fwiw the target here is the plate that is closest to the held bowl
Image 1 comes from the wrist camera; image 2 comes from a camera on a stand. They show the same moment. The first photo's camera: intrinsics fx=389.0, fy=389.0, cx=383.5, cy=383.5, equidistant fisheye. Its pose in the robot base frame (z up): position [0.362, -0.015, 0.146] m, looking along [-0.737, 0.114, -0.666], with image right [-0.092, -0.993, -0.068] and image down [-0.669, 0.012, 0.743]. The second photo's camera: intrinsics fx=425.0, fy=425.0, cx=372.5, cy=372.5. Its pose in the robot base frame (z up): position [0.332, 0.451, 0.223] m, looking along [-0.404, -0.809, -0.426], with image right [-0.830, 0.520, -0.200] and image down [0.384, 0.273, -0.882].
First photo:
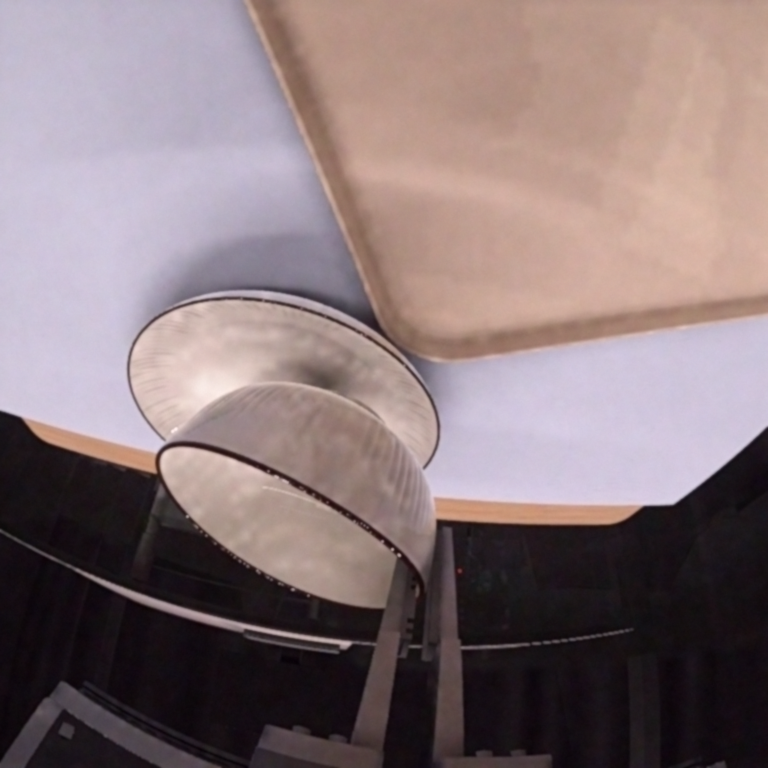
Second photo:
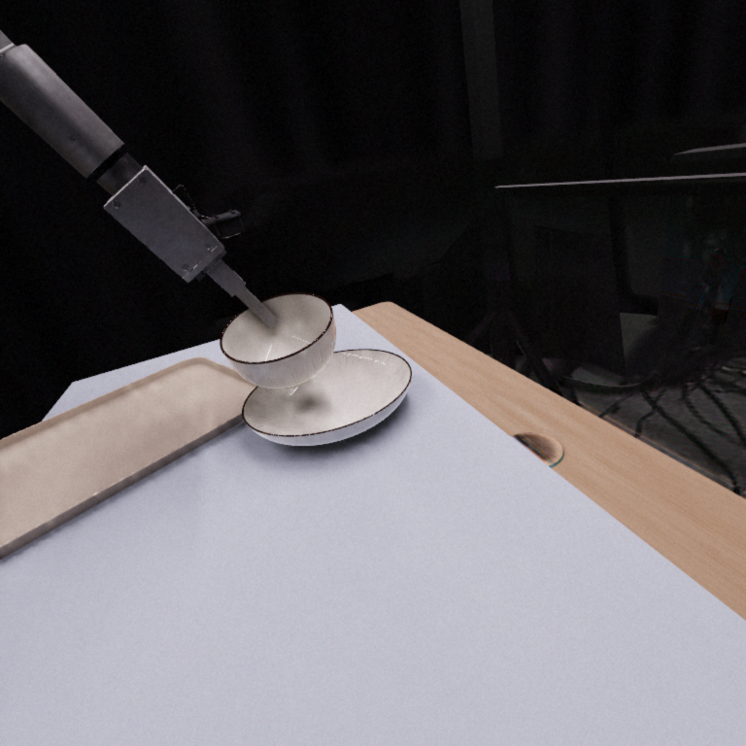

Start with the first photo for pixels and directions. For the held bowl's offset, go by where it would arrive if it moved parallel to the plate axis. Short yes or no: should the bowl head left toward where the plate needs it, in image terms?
Yes
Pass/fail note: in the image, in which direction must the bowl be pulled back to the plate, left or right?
Left
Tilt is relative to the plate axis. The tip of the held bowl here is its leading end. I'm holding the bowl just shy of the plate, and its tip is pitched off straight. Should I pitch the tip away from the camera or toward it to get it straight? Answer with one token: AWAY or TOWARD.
TOWARD
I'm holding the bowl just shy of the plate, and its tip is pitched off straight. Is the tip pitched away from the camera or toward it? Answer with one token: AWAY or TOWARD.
AWAY
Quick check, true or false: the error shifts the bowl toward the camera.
True
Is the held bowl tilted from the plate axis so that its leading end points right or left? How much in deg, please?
right, 16.1°
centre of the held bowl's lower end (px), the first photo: [341, 432]
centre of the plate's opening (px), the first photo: [274, 432]
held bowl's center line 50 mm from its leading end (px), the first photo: [293, 518]
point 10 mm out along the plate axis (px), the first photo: [269, 447]
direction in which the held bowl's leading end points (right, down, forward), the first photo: [0.32, -0.63, 0.71]
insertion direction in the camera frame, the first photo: [0.07, -0.74, 0.67]
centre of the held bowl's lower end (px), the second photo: [295, 371]
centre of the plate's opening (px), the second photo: [326, 385]
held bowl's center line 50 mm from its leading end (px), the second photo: [281, 335]
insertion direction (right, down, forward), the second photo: [0.20, 0.88, 0.43]
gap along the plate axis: 10.1 mm
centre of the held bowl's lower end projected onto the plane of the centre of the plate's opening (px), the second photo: [298, 379]
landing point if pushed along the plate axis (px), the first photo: [343, 415]
